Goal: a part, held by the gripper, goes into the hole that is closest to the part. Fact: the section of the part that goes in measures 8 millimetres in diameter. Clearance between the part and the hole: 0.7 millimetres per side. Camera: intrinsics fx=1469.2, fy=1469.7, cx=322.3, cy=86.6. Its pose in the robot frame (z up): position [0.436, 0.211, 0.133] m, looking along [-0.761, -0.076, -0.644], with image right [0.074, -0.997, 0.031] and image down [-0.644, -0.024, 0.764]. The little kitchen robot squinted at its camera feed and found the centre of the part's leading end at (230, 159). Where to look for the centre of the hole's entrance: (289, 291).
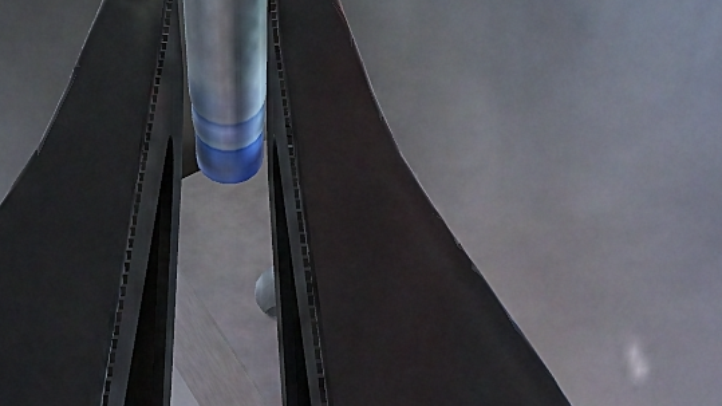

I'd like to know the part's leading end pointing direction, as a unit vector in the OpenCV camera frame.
[-0.03, 0.64, 0.77]
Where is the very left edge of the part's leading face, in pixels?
(196, 160)
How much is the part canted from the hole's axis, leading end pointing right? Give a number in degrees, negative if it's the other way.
0
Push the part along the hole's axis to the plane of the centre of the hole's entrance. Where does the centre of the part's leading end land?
(234, 321)
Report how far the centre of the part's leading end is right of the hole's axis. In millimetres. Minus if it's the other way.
-7.2
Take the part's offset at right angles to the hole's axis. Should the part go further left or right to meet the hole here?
right
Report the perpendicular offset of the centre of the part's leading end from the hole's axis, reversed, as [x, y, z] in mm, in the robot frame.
[0.3, -7.2, -4.5]
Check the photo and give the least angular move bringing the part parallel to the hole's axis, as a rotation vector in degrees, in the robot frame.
[0, 0, 0]
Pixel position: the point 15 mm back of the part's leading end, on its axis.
(227, 75)
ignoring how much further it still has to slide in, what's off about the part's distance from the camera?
it's too close
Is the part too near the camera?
Yes
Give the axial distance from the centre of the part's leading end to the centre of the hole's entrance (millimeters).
35.2
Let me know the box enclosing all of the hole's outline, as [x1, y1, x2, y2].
[254, 263, 323, 321]
